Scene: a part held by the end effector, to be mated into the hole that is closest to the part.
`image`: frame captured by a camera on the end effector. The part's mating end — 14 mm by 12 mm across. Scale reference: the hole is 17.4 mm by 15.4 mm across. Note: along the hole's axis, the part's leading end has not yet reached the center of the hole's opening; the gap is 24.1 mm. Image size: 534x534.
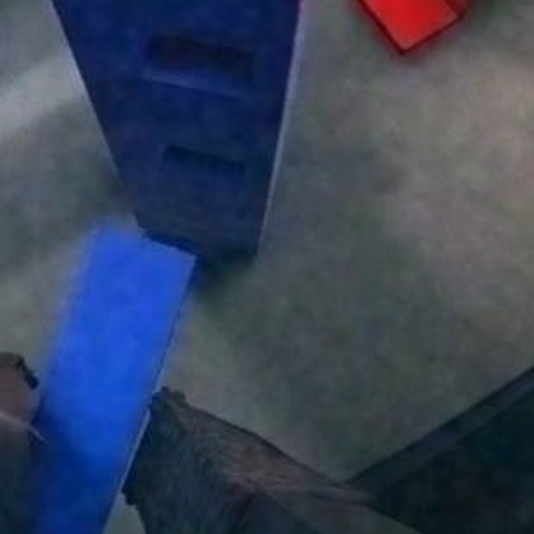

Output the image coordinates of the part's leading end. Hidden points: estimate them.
(142, 241)
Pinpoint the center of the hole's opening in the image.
(192, 65)
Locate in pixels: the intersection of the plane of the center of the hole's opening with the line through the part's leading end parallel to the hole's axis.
(184, 93)
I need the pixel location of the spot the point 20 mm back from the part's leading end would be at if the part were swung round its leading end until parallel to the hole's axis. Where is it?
(102, 375)
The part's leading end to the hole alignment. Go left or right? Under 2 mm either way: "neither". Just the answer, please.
neither
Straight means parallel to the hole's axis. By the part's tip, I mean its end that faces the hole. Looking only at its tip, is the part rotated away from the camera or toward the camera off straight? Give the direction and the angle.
Toward the camera, 6°
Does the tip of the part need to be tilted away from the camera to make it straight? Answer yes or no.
yes
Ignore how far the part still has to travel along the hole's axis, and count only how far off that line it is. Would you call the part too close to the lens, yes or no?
No
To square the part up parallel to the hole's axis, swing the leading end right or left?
Left
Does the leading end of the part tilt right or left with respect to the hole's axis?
Right
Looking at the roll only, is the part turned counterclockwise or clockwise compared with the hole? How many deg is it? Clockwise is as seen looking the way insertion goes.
19° clockwise
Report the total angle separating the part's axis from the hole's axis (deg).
7
